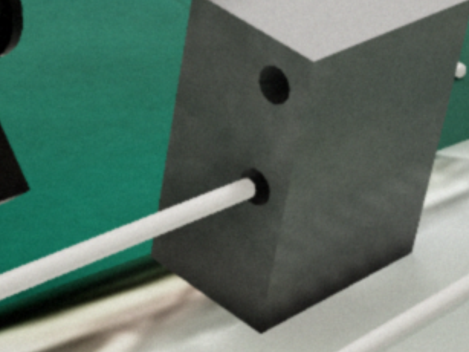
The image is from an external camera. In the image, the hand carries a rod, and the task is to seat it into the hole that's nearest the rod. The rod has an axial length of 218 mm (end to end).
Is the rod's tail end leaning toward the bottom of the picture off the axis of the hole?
no
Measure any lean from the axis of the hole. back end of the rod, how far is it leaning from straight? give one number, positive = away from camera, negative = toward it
-4°
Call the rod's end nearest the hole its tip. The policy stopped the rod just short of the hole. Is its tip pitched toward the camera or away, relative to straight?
Its tip is pitched away from the camera.
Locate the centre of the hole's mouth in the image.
(254, 186)
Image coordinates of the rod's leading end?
(249, 187)
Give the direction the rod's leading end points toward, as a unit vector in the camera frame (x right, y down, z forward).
[0.63, -0.23, 0.74]
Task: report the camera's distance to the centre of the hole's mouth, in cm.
43.9 cm
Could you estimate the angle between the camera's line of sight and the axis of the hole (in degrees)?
48°
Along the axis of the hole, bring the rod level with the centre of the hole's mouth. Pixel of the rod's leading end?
(254, 185)
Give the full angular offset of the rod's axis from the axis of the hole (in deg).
4°
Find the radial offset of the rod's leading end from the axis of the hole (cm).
0.04 cm
